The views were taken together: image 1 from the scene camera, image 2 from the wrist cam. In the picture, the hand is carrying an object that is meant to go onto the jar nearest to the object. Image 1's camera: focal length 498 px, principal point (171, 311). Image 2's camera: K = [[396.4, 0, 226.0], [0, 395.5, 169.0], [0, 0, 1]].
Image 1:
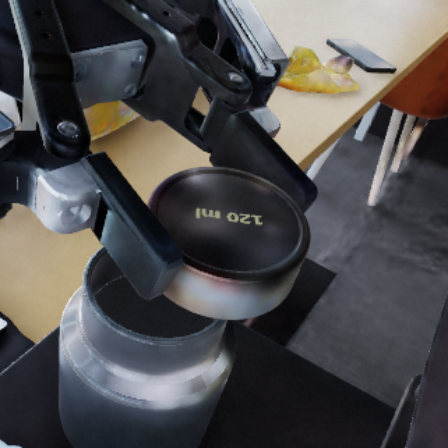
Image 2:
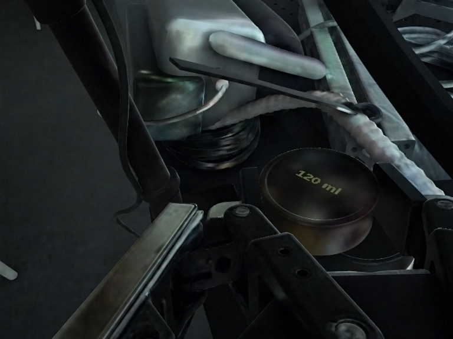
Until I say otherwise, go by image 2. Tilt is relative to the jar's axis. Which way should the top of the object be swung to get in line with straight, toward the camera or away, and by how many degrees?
Toward the camera, 2.5°
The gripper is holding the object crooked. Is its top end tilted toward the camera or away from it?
away
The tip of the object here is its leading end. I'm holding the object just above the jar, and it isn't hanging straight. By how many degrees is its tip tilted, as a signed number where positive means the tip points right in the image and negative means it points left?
-4.0°
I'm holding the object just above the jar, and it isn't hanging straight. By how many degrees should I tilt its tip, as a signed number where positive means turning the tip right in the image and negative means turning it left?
4.0°
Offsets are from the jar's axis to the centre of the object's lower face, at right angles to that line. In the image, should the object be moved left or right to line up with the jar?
Right
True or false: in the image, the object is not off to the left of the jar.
False
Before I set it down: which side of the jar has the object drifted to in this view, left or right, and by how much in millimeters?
Left, 20.3 millimeters
